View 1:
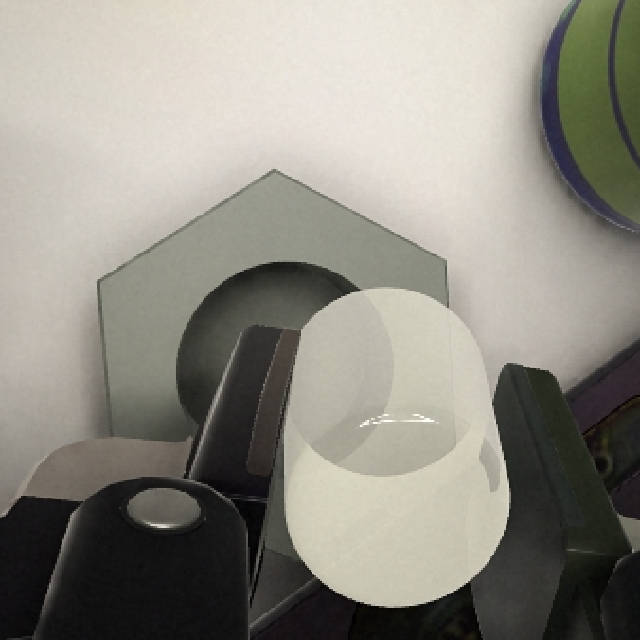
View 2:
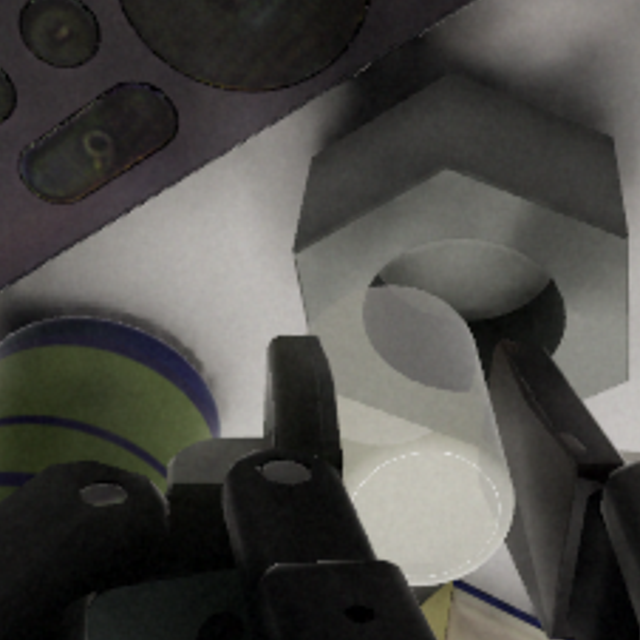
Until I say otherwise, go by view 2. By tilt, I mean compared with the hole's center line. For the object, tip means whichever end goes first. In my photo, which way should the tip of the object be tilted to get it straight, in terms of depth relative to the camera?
Toward the camera

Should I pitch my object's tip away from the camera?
No.

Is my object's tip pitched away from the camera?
Yes.

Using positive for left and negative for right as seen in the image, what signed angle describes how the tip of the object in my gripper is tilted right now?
11°

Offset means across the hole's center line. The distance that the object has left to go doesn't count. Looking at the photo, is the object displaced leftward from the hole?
Yes

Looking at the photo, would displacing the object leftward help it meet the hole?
No

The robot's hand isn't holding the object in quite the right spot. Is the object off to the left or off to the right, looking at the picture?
It's off to the left.
